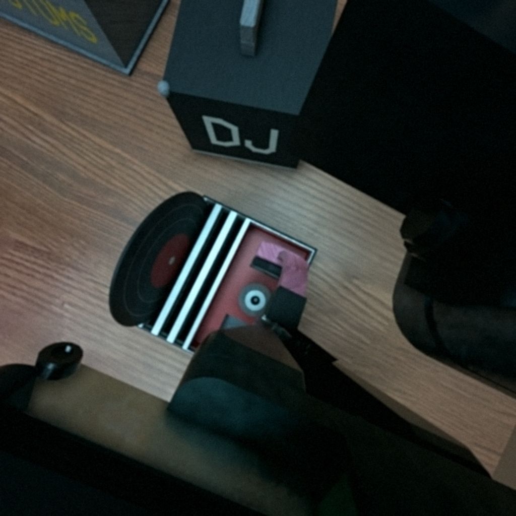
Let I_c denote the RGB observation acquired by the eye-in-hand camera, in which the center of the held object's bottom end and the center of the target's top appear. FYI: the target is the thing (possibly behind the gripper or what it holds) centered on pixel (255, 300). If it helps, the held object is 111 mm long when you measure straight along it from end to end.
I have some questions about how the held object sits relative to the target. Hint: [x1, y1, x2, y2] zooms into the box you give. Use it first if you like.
[180, 230, 340, 390]
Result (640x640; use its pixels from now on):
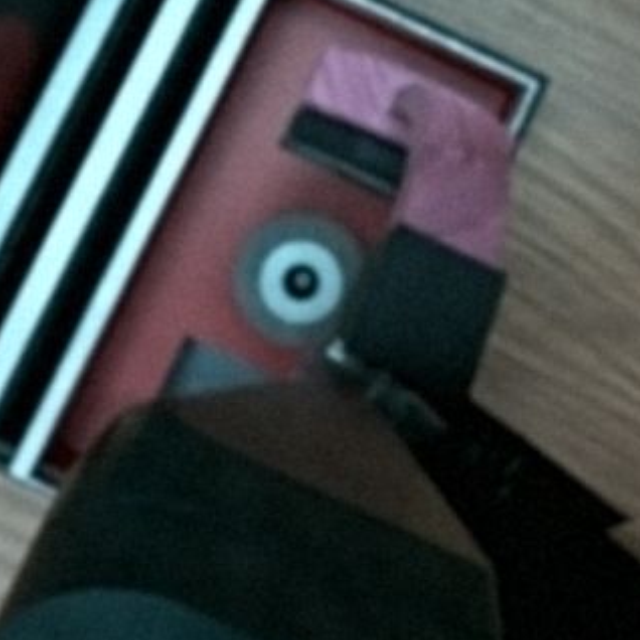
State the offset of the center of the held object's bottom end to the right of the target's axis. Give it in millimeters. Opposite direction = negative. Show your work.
Leading end at (300, 299), target at (301, 282)
Gap along the axis ≈ 35.6 mm
Pushed straight on, it lands at (301, 281)
Its miss has a component of 0.3 px right
Scale that way ≈ 3.61 px/mm
Offset = 0.3 / 3.61 = 0.1 mm
Final answer: 0.1
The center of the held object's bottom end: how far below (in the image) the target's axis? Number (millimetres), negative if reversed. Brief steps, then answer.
Leading end at (300, 299), target at (301, 282)
Gap along the axis ≈ 35.6 mm
Pushed straight on, it lands at (301, 281)
Its miss has a component of 0.8 px toward the top of the picture
Scale that way ≈ 3.64 px/mm
Offset = 0.8 / 3.64 = 0.2 mm
Final answer: -0.2
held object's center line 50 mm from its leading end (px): (321, 343)
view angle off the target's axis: 7°
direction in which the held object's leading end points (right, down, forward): [-0.09, 0.04, 1.00]
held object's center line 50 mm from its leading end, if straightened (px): (298, 338)
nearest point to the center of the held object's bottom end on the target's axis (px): (300, 300)
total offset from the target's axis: 0.2 mm
